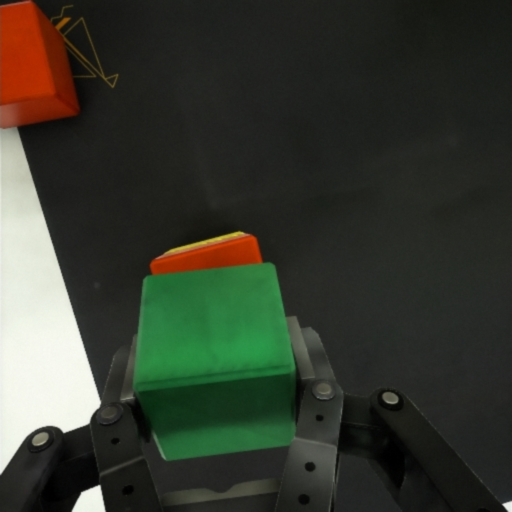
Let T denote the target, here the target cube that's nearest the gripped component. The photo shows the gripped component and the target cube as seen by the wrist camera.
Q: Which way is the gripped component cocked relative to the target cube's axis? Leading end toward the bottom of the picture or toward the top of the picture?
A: up
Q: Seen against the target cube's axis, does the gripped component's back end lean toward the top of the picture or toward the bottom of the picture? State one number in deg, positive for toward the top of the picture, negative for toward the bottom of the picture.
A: -37.4
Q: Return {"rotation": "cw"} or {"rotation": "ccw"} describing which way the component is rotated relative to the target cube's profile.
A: {"rotation": "cw"}
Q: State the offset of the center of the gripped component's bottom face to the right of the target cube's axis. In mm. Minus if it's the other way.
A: 0.0
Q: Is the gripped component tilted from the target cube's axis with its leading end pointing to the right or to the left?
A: left
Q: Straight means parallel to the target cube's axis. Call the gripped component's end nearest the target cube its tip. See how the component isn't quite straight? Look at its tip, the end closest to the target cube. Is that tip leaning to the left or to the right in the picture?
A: Left
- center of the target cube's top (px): (216, 300)
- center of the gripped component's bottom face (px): (216, 309)
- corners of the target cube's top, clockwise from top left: (149, 262), (254, 235), (280, 337), (177, 365)
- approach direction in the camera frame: [-0.08, -0.07, 0.99]
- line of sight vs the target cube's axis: 9.3 degrees
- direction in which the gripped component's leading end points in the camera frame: [-0.10, -0.66, 0.74]
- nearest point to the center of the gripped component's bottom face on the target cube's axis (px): (216, 308)
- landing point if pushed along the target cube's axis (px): (216, 301)
